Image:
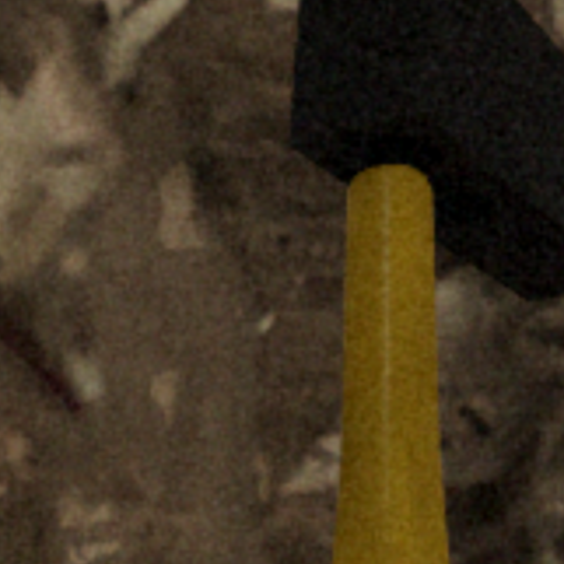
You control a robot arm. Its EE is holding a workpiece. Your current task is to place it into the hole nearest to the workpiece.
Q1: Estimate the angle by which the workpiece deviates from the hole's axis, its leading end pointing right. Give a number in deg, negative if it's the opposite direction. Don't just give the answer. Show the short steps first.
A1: Leading end at (389, 181)
50 mm back along its center line: (392, 469)
If it were straight, that would be at (367, 471)
The difference has a component of 24.4 px right
At about 6.04 px/mm, that's 24.4 / 6.04 = 4.0 mm
Its rear end leans asin(4.0 / 50) = 5° that way, so its leading end points left
Answer: -5

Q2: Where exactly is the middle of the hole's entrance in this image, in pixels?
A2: (391, 156)

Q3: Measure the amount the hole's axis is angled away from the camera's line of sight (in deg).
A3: 67°

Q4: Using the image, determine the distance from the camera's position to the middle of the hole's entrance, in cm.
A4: 20.8 cm

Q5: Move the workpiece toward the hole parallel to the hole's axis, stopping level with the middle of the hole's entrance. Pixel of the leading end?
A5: (391, 156)

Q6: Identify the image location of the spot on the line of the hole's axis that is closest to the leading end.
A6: (389, 180)
